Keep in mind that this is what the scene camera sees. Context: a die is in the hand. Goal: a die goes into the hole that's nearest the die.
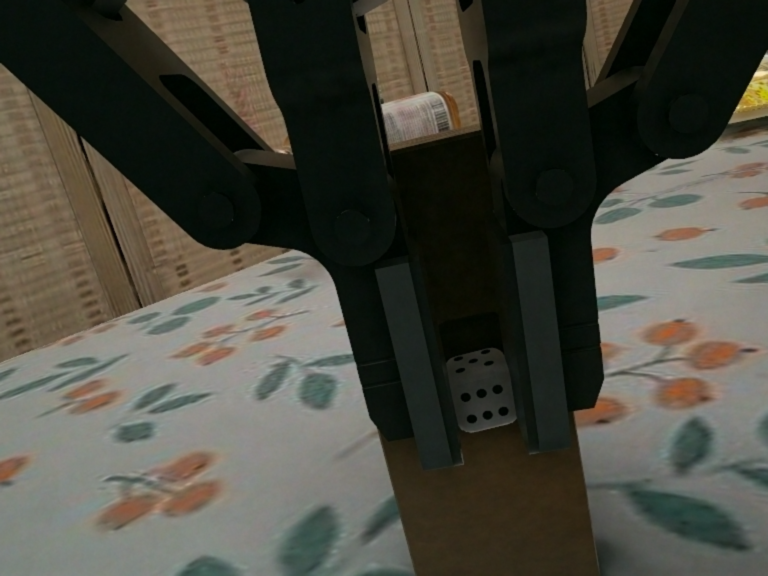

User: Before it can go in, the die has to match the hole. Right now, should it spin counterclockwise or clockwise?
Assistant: clockwise

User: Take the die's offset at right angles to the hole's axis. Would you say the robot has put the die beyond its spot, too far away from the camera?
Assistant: Yes

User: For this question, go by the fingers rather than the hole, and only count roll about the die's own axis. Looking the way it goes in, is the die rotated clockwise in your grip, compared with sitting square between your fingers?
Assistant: No

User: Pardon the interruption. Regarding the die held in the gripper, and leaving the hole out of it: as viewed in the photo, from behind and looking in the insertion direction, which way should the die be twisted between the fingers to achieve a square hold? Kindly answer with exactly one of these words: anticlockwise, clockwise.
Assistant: clockwise
